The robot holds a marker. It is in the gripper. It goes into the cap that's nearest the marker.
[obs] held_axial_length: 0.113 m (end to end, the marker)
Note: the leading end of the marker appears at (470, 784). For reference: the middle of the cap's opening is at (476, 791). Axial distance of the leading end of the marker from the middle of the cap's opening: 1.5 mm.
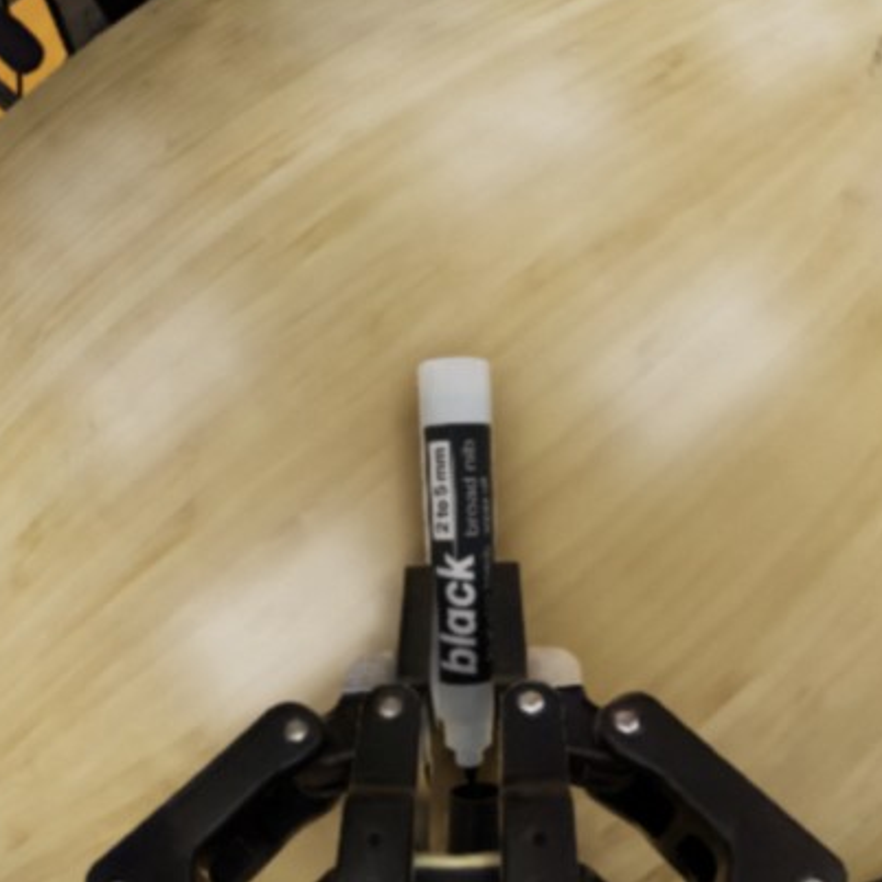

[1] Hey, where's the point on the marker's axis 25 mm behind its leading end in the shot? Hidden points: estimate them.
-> (467, 701)
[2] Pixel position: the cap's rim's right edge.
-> (500, 790)
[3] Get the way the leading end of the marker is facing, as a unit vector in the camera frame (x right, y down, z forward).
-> [0.04, 0.99, -0.11]
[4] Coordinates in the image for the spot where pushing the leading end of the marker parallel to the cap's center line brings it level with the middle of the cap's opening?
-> (470, 789)
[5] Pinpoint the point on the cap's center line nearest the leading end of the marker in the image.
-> (476, 786)
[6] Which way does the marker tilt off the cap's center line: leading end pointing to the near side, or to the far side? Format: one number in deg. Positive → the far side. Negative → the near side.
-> 5
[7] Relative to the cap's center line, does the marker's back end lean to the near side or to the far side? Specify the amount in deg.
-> 5° to the near side
